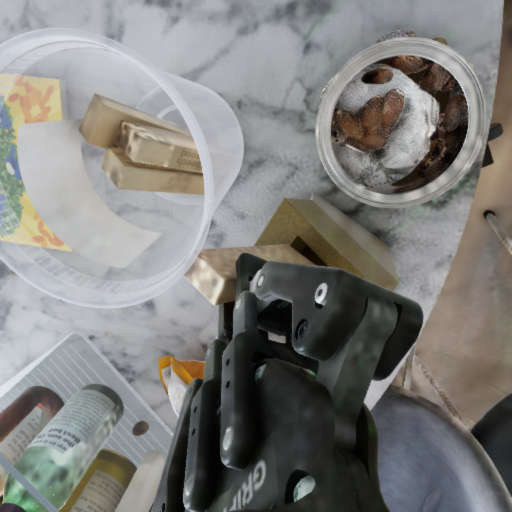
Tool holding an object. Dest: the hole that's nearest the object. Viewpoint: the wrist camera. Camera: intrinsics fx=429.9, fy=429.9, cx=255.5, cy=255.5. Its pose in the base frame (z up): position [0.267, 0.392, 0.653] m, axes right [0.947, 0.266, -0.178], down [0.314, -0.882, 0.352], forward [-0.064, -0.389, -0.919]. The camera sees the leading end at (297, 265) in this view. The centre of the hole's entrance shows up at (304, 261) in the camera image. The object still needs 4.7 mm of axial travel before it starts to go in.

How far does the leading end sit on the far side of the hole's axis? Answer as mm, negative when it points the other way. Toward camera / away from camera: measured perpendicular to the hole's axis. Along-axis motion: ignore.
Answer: 2.3

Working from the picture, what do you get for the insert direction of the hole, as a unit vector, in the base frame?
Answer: [0.55, -0.07, -0.83]

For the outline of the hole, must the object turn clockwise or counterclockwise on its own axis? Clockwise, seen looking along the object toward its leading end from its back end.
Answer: clockwise

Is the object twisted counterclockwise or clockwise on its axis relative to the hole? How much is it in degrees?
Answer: 10° counterclockwise

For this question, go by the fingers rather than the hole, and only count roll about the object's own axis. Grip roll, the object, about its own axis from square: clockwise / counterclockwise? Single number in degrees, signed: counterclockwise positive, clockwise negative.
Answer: 8

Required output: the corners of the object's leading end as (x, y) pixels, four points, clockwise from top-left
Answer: (287, 243), (318, 266), (307, 287), (277, 264)

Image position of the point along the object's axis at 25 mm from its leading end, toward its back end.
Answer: (270, 268)

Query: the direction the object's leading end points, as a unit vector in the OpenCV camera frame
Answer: [0.65, -0.06, 0.76]

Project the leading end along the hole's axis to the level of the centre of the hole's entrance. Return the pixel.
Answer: (302, 264)

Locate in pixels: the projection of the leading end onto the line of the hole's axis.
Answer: (300, 261)
